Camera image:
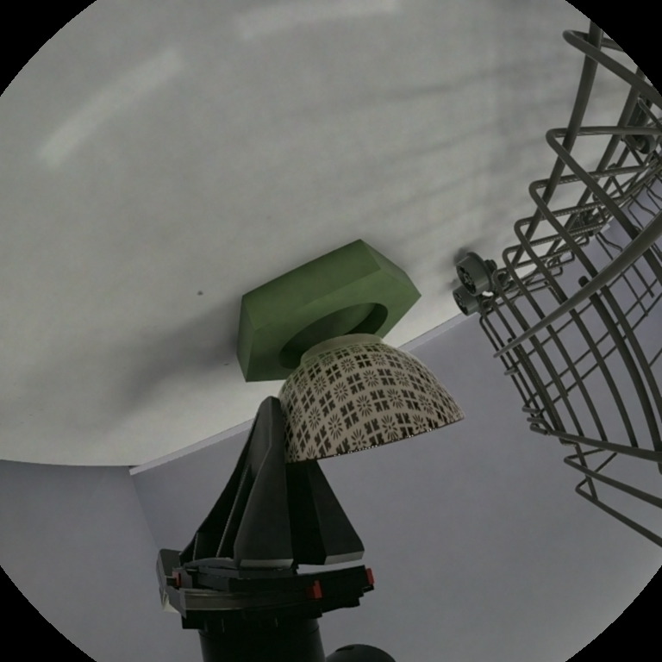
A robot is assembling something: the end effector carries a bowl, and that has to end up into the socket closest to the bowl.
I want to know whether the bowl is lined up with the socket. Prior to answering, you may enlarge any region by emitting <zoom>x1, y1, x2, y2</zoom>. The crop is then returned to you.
<zoom>240, 270, 470, 500</zoom>
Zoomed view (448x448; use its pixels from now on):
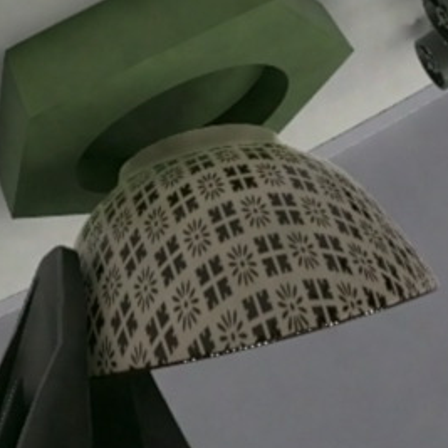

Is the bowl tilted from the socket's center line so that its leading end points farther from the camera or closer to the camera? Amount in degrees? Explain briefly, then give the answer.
If it were straight, the bowl would be seen about 73° from end-on
It's seen about 70° from end-on
Its tail end leans 73 - 70 = 3° closer to the camera, so its leading end points farther from the camera
=> farther, 3°

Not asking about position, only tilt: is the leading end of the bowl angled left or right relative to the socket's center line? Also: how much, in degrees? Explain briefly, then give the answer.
Leading end at (200, 160)
50 mm back along its center line: (236, 311)
If it were straight, that would be at (270, 299)
The difference has a component of 35.1 px left
At about 3.32 px/mm, that's 35.1 / 3.32 = 10.6 mm
Its tail end leans asin(10.6 / 50) = 12° that way, so its leading end points right
=> right, 12°

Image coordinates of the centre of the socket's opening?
(185, 136)

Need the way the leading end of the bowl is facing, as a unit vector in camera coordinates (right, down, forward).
[-0.21, -0.88, 0.42]

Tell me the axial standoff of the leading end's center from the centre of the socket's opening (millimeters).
9.6 mm

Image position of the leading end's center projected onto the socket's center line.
(198, 161)

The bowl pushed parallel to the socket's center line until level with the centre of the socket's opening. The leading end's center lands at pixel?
(187, 135)

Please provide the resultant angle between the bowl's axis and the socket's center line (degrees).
13°
